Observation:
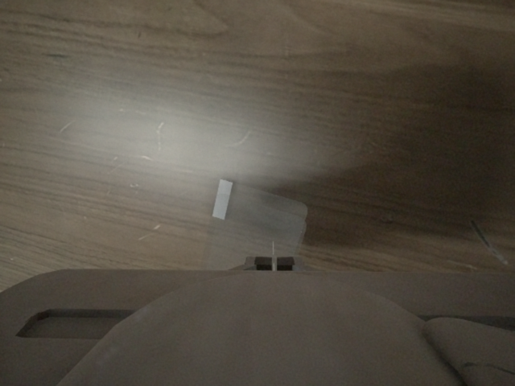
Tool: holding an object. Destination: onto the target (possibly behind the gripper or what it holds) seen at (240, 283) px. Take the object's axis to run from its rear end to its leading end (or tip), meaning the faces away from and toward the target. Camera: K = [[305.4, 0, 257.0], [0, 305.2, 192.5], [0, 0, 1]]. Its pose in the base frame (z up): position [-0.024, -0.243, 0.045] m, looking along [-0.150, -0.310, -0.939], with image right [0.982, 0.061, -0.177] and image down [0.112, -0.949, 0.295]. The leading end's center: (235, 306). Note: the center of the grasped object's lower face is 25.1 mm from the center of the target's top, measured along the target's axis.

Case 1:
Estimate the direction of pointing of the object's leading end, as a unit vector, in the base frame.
[0.07, -0.04, -1.00]
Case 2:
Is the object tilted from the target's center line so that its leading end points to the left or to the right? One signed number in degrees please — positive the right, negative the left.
4
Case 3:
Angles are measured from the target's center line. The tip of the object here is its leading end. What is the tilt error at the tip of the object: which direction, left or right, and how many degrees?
Right, 4°
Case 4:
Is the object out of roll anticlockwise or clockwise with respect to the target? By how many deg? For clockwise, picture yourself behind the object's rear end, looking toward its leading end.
1° anticlockwise
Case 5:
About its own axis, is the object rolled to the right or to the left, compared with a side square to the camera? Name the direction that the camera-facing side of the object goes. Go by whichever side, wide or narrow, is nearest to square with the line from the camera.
Left
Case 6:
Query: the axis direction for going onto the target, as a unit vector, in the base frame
[0.00, 0.00, -1.00]
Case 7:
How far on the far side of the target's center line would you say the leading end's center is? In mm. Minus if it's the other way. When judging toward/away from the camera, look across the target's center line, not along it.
0.4
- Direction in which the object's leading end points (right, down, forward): [0.24, -0.25, 0.94]
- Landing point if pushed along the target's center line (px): (244, 285)
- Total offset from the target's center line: 2.8 mm
